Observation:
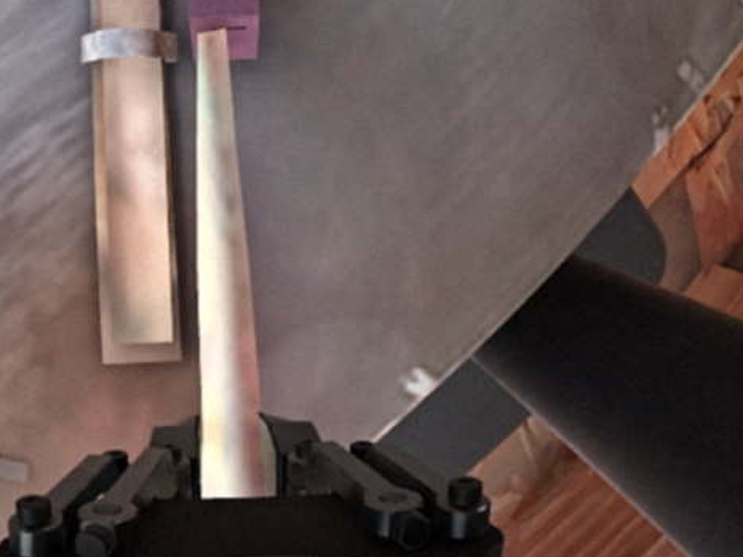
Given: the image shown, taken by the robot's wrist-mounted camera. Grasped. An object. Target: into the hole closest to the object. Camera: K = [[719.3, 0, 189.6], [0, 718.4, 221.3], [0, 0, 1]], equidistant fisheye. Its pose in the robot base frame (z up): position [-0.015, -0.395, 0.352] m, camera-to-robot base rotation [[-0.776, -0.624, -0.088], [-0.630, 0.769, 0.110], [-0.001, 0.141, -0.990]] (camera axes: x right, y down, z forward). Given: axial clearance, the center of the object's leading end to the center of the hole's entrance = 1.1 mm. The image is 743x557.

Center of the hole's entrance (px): (228, 28)
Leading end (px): (211, 31)
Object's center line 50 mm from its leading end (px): (216, 134)
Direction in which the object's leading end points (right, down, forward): [-0.02, -0.92, 0.39]
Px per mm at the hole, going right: 2.4
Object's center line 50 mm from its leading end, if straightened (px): (217, 143)
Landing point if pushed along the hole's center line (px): (211, 28)
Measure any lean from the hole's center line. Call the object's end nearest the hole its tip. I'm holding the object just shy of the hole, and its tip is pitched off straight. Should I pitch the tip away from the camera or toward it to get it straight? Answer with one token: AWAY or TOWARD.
TOWARD
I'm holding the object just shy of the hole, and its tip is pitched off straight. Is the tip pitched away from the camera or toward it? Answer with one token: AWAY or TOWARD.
AWAY
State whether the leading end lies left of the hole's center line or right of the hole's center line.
Left
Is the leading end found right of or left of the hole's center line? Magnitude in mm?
Left, 7.3 mm
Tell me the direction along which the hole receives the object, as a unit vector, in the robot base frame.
[0.61, -0.70, -0.37]
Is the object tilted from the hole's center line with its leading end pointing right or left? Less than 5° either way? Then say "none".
none
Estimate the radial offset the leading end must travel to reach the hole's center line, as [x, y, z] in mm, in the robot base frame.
[-5.5, -4.8, 0.0]
